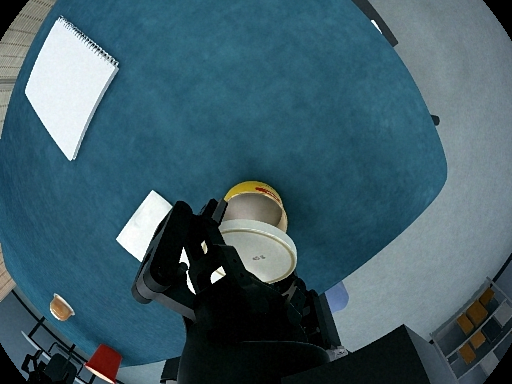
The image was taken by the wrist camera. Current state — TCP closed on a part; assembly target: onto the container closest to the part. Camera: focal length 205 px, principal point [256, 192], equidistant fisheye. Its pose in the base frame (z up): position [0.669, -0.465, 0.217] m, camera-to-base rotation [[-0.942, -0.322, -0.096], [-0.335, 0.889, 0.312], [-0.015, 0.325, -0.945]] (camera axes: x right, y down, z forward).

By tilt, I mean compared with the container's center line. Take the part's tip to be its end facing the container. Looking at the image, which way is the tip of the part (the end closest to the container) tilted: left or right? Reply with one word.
right
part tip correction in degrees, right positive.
-4
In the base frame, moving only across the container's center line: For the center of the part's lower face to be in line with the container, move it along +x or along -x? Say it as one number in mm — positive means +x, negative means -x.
+0.3
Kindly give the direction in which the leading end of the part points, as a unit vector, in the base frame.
[0.00, -0.31, -0.95]
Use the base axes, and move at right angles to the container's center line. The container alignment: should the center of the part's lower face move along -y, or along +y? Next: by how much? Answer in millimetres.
-y, 1.4 mm
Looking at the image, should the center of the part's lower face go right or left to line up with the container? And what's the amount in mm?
Right, 0.1 mm
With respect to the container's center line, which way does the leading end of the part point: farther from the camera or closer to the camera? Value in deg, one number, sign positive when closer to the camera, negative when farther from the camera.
+17
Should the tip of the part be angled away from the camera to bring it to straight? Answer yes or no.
yes
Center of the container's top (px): [251, 225]
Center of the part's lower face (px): [249, 252]
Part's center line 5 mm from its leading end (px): [248, 257]
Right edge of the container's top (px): [287, 227]
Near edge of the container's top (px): [254, 190]
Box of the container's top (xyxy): [215, 191, 287, 254]
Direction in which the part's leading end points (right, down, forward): [0.11, -0.58, 0.80]
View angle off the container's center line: 28°
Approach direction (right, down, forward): [0.02, -0.33, 0.95]
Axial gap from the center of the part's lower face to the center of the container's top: 44.6 mm
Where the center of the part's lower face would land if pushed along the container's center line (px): [251, 226]
